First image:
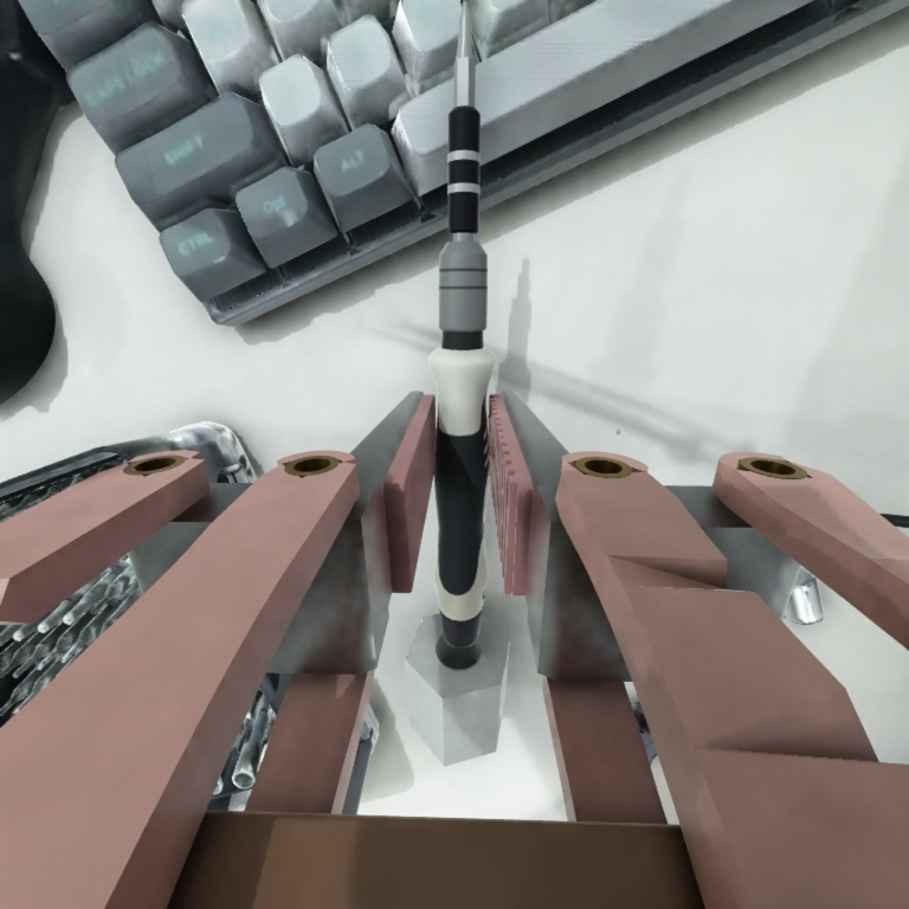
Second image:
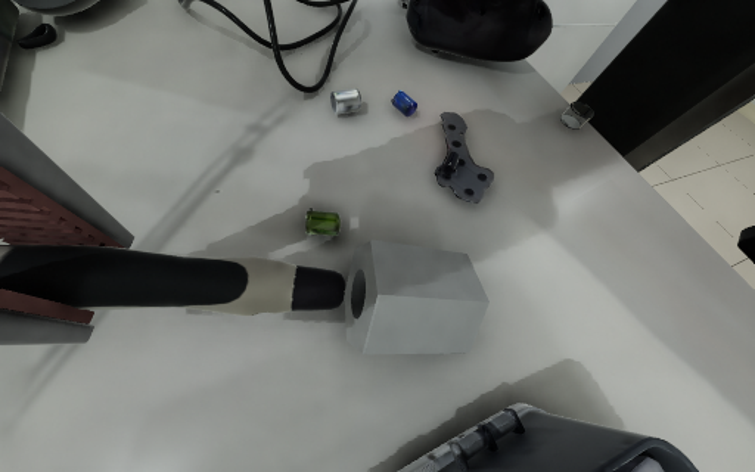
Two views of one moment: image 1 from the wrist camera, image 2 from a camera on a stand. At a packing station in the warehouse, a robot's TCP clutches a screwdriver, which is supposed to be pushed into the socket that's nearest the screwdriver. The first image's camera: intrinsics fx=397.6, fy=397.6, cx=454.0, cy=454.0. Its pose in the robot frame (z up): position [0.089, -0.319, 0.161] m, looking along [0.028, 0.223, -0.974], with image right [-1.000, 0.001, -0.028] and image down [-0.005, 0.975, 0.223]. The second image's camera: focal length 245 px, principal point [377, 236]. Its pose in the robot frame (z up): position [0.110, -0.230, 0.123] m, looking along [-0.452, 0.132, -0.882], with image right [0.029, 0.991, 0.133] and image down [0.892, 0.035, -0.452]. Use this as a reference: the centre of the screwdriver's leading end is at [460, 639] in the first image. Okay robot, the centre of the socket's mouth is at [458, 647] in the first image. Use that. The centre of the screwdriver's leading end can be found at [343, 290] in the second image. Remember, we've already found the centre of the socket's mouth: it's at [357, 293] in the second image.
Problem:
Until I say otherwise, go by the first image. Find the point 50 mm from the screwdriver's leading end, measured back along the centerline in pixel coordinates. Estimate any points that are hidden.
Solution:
[461, 507]

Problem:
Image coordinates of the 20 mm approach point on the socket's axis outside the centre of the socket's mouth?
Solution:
[459, 604]

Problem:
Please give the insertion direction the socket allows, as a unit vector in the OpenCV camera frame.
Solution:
[0.00, 0.90, 0.44]

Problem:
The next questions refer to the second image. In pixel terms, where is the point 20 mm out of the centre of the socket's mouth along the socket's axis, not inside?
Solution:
[292, 289]

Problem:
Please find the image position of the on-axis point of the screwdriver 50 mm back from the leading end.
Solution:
[152, 280]

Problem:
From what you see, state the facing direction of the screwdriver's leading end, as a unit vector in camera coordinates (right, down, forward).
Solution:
[0.95, 0.12, 0.27]

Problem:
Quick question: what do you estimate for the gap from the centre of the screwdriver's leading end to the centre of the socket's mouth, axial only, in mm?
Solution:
4.8 mm

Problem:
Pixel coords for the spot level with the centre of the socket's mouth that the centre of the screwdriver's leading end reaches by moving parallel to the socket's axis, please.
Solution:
[358, 291]

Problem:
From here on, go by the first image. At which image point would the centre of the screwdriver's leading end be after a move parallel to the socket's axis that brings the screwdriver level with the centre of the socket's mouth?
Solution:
[460, 649]

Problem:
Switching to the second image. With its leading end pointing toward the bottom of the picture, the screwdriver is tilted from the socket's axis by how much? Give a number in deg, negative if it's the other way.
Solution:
-1.0

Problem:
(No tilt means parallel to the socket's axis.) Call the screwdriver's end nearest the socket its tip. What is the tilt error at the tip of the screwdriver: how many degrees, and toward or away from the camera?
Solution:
3.6° toward the camera

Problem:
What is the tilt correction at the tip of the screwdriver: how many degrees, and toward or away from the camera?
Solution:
3.6° away from the camera

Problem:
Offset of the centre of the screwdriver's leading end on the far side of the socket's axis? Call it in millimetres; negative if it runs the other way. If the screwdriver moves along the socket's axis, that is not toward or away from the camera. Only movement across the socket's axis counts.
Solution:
-0.3

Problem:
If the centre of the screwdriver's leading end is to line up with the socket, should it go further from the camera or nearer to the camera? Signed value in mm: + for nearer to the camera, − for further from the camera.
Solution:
-0.3

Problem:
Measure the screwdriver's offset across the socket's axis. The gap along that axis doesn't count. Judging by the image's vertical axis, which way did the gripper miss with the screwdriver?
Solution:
Up

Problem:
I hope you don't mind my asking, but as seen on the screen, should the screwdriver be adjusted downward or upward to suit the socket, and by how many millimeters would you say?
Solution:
Downward, 0.6 mm

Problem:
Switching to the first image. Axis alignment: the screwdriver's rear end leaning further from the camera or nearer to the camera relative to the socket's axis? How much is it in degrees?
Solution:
further, 3.7 degrees
